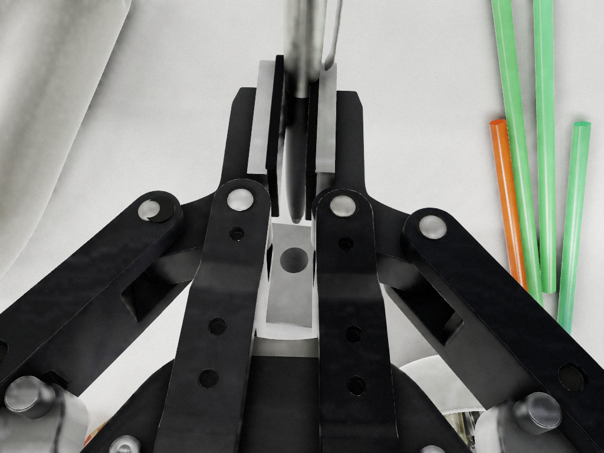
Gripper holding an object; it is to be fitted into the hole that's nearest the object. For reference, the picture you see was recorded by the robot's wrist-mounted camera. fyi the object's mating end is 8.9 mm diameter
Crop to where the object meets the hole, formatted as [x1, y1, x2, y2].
[250, 150, 390, 290]
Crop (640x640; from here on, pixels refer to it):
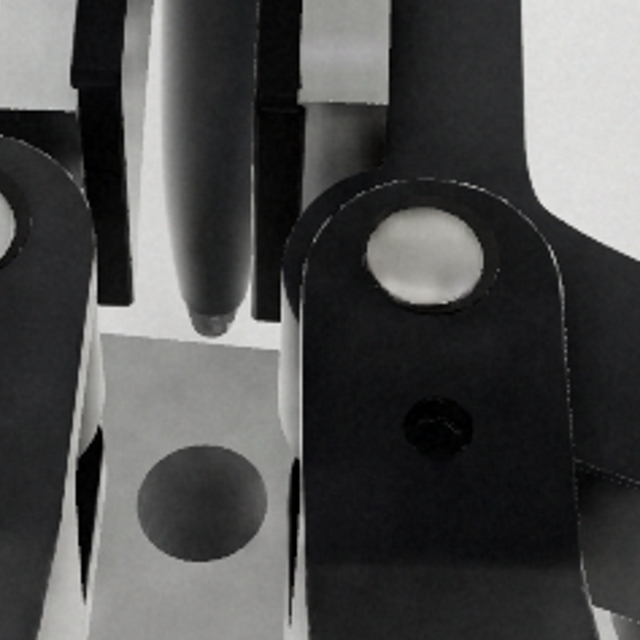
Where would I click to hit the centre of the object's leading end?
(211, 322)
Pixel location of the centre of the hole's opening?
(201, 502)
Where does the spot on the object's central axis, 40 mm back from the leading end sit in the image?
(222, 65)
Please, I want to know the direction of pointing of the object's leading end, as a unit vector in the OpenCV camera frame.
[-0.03, 0.45, 0.89]
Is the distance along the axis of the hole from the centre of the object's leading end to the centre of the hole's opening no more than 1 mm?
No
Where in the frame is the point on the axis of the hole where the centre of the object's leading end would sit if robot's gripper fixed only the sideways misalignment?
(179, 387)
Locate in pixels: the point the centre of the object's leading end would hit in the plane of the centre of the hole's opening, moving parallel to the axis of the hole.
(230, 442)
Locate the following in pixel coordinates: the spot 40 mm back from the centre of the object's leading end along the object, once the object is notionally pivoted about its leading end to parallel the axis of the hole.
(166, 36)
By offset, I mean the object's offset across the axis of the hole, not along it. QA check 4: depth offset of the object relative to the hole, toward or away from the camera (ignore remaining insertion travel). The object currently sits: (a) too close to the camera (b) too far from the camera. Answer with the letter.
b
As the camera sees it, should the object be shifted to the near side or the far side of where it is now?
the near side
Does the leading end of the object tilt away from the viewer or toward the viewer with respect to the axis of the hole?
Away
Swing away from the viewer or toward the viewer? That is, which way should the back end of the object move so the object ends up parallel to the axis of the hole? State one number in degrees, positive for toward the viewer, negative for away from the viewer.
-5
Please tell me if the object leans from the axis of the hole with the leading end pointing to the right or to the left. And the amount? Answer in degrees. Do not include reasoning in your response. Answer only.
Left, 5°
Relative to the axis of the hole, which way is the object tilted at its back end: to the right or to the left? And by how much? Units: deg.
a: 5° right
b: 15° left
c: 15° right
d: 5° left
a
